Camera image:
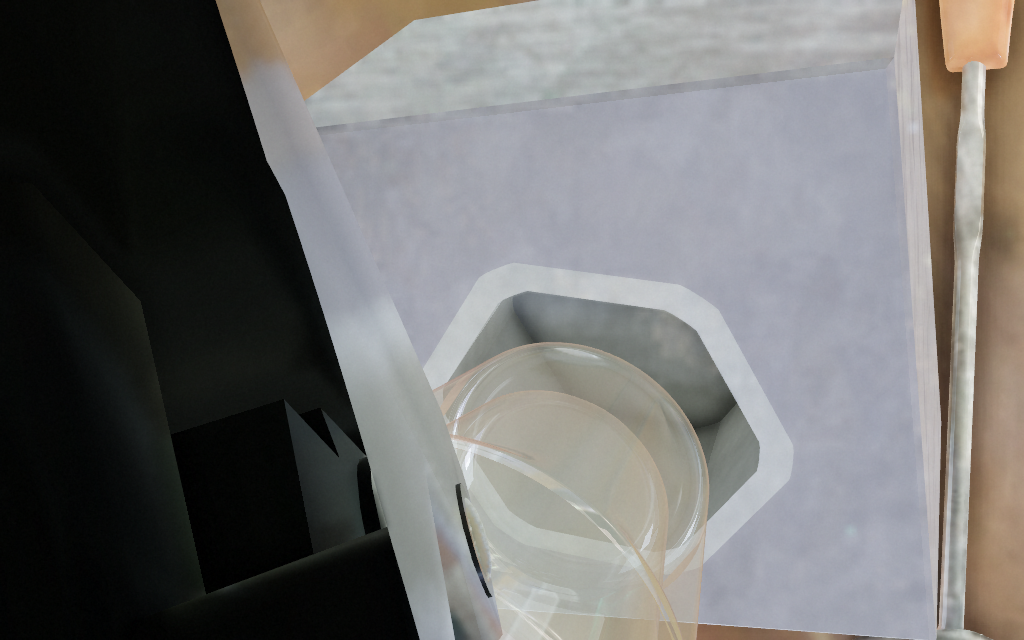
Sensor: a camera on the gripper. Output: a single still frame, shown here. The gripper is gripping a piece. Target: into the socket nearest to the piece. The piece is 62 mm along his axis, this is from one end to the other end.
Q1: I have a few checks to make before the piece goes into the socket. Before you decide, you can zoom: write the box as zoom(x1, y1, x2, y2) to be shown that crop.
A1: zoom(330, 30, 940, 640)
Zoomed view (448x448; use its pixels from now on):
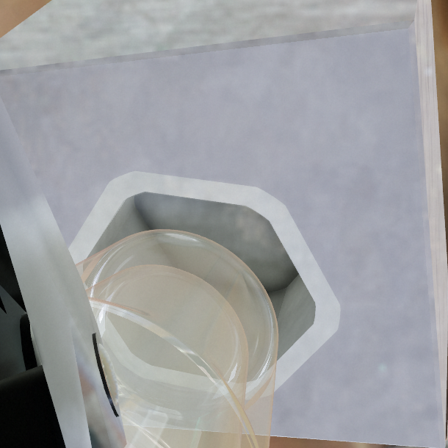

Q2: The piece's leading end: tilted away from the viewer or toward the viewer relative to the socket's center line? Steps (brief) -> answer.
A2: Leading end at (179, 320)
20 mm back along its center line: (141, 378)
If it were straight, that would be at (144, 397)
The difference has a component of 14.7 px toward the viewer
At about 4.39 px/mm, that's 14.7 / 4.39 = 3.3 mm
Its rear end leans asin(3.3 / 20) = 9° that way, so its leading end points away from the viewer
So: away

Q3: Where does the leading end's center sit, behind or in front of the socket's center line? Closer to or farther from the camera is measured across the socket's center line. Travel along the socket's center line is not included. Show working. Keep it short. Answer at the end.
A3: Leading end at (179, 320), socket at (194, 292)
Gap along the axis ≈ 12.4 mm
Pushed straight in, it lands at (197, 280)
Its miss has a component of 12.5 px toward the viewer
Scale that way ≈ 4.05 px/mm
Offset = 12.5 / 4.05 = 3.1 mm
So: in front

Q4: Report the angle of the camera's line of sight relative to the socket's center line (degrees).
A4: 40°

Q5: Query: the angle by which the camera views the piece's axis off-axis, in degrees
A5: 33°

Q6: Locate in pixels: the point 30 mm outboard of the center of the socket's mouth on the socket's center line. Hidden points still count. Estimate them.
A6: (145, 400)

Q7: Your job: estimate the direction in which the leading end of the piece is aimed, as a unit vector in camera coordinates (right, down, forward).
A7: [0.35, -0.34, 0.88]

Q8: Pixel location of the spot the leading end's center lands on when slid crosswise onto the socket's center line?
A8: (176, 332)
